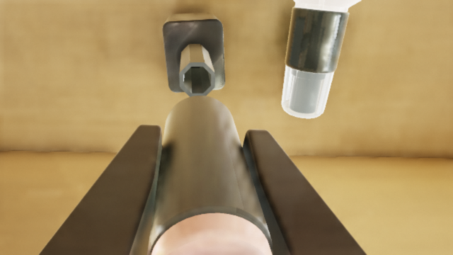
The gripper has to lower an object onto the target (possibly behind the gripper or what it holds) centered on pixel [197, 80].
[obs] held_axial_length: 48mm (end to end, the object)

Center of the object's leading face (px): (200, 128)
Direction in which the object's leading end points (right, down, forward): [-0.11, -0.39, 0.91]
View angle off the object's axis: 23°
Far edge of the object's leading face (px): (203, 158)
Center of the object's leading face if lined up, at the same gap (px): (201, 116)

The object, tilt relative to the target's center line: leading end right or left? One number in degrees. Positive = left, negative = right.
0

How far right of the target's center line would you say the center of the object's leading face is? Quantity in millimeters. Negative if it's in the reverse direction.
-1

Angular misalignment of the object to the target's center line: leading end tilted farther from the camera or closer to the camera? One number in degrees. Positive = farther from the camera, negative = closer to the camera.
0

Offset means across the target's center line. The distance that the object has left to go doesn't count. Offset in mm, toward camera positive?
-3 mm

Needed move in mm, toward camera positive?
3 mm
